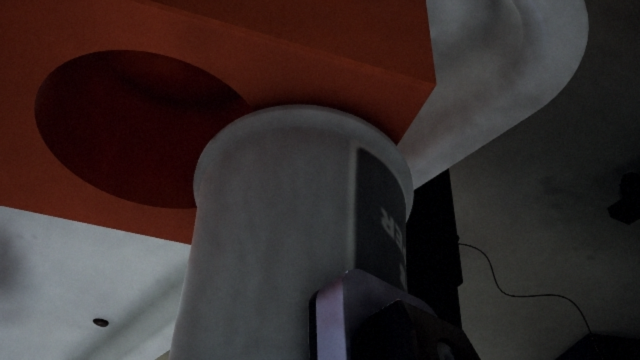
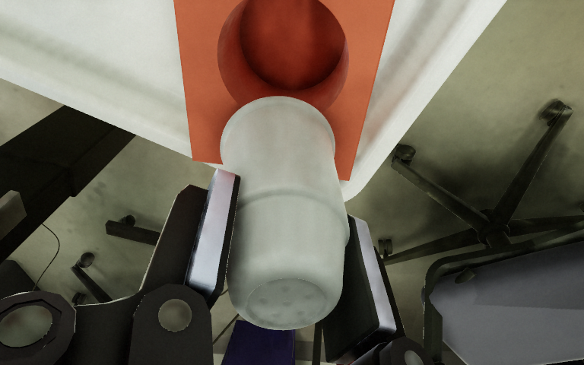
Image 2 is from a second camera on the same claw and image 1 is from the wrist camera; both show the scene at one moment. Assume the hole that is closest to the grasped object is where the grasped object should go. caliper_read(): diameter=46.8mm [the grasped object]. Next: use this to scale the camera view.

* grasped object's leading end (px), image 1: (303, 192)
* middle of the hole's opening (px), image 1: (153, 141)
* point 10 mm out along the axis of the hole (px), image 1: (143, 177)
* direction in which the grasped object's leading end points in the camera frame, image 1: [0.03, -0.66, 0.75]
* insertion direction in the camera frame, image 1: [0.04, -0.77, 0.63]
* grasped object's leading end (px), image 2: (278, 149)
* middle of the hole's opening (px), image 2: (282, 64)
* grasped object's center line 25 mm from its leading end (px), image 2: (280, 185)
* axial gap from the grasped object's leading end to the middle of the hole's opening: 5.2 mm
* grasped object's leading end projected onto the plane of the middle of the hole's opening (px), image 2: (279, 143)
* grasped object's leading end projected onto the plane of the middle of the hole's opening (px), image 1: (305, 173)

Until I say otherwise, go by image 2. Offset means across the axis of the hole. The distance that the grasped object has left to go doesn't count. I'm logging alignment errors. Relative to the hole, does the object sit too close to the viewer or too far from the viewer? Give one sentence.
It sits too far from the viewer.

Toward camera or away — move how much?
32.2 mm toward the camera.

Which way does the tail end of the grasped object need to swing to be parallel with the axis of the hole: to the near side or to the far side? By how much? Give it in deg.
4° to the far side

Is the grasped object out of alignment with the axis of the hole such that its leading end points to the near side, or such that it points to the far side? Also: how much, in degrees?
4° to the far side

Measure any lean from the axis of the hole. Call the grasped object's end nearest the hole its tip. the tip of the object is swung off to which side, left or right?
left

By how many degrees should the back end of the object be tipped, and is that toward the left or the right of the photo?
8°, toward the left.

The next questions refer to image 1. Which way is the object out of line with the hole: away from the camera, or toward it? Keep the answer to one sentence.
It is out of line away from the camera.
